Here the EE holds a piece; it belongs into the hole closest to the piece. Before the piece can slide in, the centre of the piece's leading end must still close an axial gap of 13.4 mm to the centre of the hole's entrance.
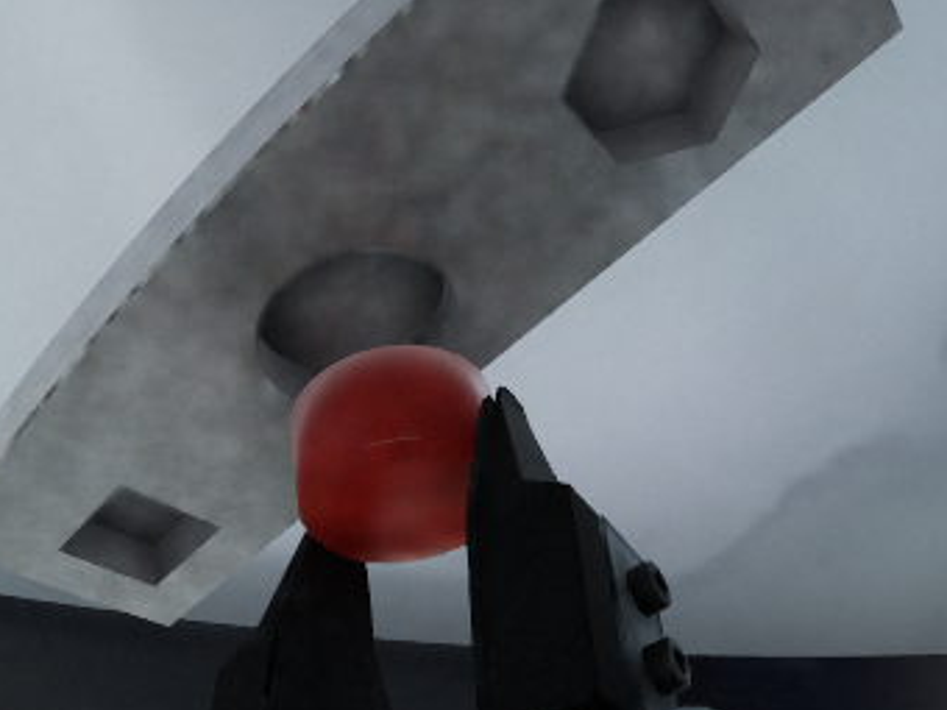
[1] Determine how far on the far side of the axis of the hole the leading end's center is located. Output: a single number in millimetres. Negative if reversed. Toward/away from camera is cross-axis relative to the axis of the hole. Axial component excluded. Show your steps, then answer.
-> Leading end at (392, 417), hole at (359, 334)
Gap along the axis ≈ 13.4 mm
Pushed straight in, it lands at (374, 360)
Its miss has a component of 29.3 px to the far side
Scale that way ≈ 4.63 px/mm
Offset = 29.3 / 4.63 = 6.3 mm
Final answer: +6.3
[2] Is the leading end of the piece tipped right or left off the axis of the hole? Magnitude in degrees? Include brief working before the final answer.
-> Leading end at (392, 417)
10 mm back along its center line: (402, 470)
If it were straight, that would be at (406, 466)
The difference has a component of 5.6 px left
At about 6.92 px/mm, that's 5.6 / 6.92 = 0.8 mm
Its rear end leans asin(0.8 / 10) = 5° that way, so its leading end points right
Final answer: right, 5°
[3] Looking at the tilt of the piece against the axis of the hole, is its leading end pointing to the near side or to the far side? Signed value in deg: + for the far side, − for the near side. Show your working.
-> If it were straight, the piece would be seen about 47° from end-on
It's seen about 50° from end-on
Its rear end leans 50 - 47 = 3° to the far side, so its leading end points to the near side
Final answer: -3
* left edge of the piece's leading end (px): (293, 440)
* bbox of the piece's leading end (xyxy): [289, 344, 492, 479]
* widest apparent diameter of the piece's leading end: 204 px
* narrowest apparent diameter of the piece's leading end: 131 px
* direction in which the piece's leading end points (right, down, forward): [-0.16, -0.77, 0.62]
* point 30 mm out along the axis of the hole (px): (400, 476)
